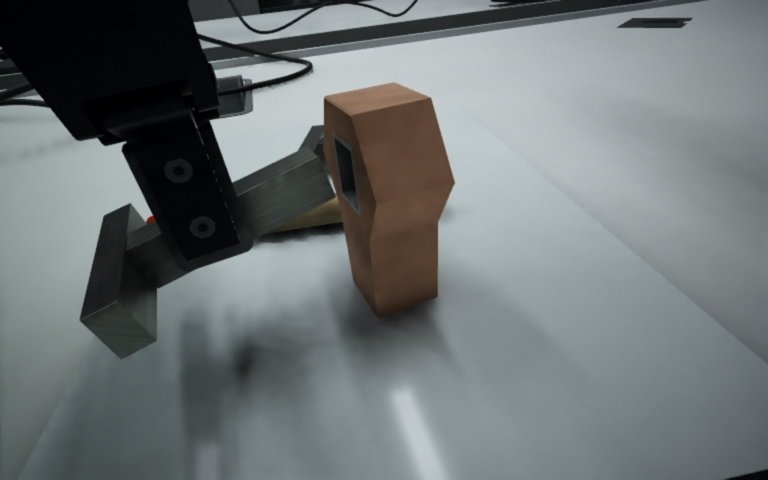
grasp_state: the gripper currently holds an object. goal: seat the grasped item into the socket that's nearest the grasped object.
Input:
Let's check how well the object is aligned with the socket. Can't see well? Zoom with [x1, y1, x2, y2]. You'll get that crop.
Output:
[190, 70, 400, 280]
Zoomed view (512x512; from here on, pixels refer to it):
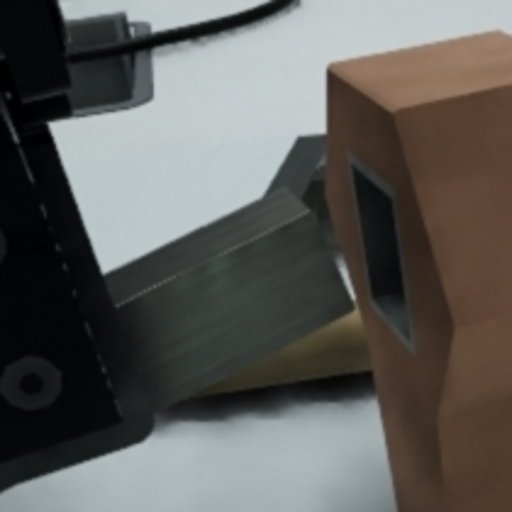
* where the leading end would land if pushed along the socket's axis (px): [360, 237]
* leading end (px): [323, 247]
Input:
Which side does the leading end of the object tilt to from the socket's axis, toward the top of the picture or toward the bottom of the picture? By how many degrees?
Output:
up, 12°
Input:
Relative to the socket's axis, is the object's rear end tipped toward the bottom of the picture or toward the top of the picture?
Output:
down
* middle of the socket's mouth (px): [381, 253]
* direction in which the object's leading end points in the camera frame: [0.86, -0.47, 0.17]
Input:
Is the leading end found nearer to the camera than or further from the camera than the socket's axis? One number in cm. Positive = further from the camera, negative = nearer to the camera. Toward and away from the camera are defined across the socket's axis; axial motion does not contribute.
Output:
+0.82
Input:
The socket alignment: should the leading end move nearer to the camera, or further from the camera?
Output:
nearer
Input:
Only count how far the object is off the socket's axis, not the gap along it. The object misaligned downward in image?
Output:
No
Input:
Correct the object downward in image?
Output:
Yes
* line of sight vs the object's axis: 83°
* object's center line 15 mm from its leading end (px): [218, 299]
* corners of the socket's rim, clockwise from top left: [351, 163], [391, 198], [411, 343], [372, 299]
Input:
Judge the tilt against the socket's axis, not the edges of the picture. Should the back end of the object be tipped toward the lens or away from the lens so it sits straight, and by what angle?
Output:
Toward the lens, 5°
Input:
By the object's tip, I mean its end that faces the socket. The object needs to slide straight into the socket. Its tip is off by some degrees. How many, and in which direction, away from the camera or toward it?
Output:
5 degrees, toward the camera.
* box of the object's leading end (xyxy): [288, 184, 357, 309]
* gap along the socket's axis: 0.51 cm
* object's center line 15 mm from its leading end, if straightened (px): [209, 275]
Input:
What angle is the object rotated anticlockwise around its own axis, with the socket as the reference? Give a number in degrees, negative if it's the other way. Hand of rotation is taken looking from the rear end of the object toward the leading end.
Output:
0
